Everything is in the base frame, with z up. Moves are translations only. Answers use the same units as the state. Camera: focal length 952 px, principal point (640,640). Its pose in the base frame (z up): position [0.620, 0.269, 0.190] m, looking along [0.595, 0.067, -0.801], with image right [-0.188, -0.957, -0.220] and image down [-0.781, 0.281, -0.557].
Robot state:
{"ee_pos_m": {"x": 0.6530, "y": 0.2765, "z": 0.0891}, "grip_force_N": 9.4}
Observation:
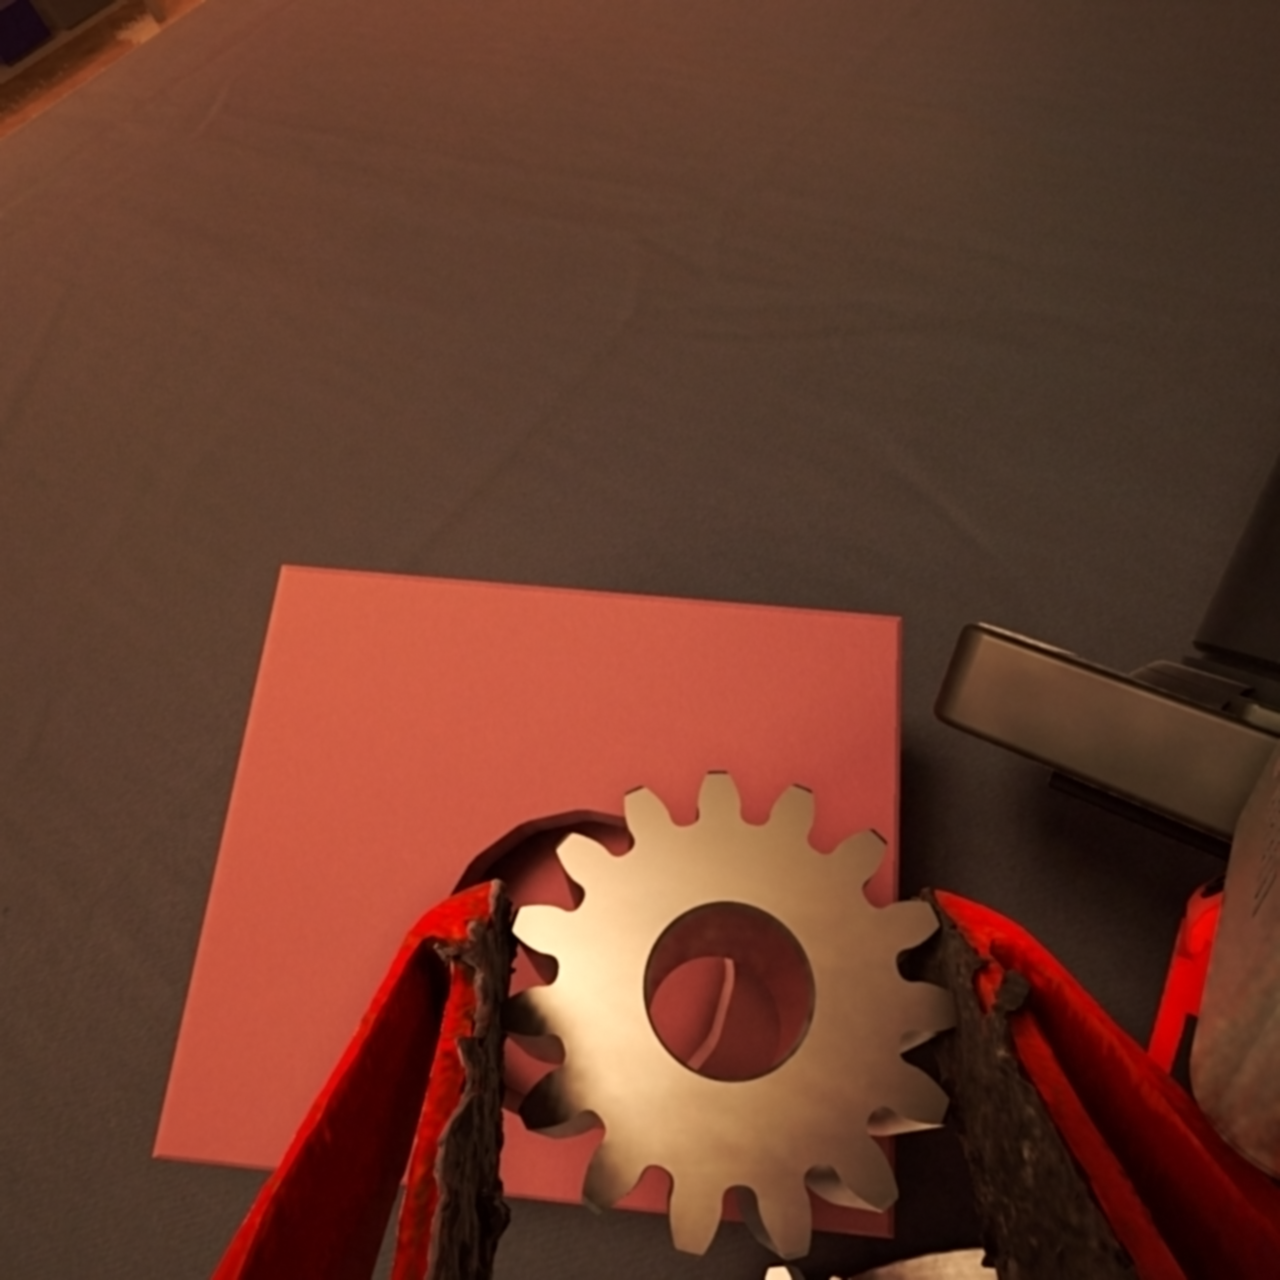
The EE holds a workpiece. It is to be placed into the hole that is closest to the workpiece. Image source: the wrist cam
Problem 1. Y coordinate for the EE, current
0.2765 m
